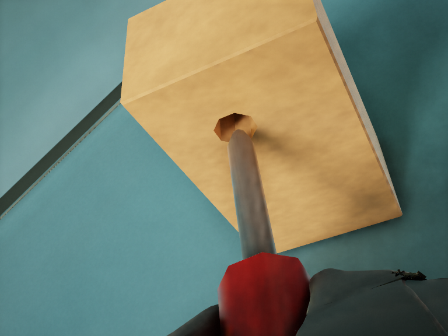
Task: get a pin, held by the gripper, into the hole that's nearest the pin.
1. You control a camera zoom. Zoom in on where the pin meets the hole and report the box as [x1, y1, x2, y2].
[130, 80, 320, 270]
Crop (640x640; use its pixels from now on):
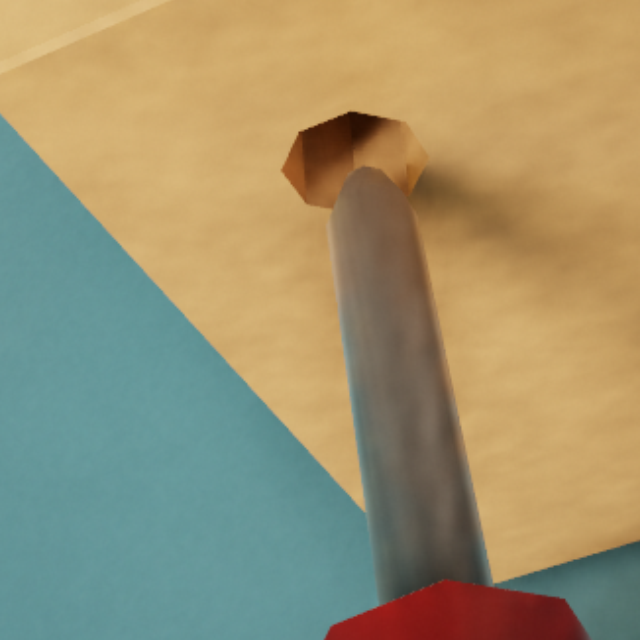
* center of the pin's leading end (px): (365, 181)
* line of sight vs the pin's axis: 36°
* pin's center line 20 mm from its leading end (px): (403, 405)
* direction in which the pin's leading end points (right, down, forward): [-0.08, -0.63, 0.77]
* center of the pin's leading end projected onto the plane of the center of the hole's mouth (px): (363, 163)
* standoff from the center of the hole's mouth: 1.5 mm
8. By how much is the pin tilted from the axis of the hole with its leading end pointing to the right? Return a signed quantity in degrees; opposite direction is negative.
-2
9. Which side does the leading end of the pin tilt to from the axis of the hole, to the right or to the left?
left
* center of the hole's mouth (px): (355, 164)
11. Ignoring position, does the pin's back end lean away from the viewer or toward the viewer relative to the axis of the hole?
toward
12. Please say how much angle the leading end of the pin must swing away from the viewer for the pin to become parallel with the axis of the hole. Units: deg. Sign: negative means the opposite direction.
-11
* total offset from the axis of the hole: 0.5 mm
